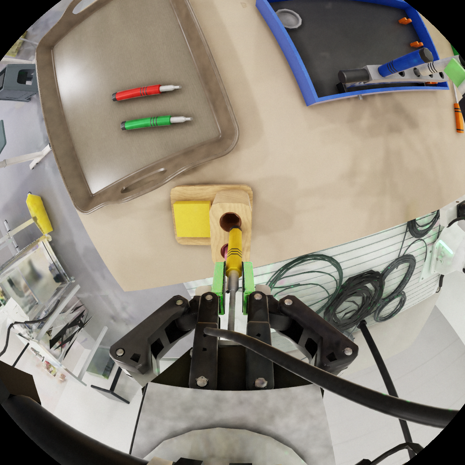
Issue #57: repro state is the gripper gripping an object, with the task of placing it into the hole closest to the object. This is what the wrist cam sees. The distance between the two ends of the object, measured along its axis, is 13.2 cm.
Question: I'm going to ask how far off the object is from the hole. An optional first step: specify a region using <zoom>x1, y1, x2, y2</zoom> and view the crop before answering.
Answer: <zoom>180, 190, 280, 290</zoom>
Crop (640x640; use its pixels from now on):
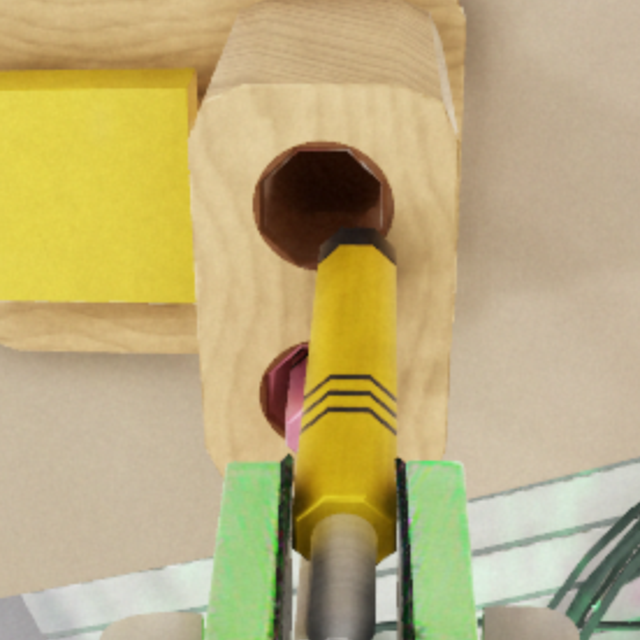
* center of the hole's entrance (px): [323, 207]
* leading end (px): [357, 258]
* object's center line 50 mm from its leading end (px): [349, 423]
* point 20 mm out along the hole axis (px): [318, 257]
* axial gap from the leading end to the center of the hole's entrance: 2.1 mm
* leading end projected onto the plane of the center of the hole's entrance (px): [357, 253]

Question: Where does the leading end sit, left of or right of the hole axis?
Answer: right

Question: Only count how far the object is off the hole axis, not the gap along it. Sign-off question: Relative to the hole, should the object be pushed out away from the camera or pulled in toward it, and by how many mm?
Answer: In toward the camera, 8.2 mm

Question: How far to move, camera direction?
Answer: 8.2 mm toward the camera.

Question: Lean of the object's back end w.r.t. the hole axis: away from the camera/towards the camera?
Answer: away
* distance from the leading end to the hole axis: 10.5 mm
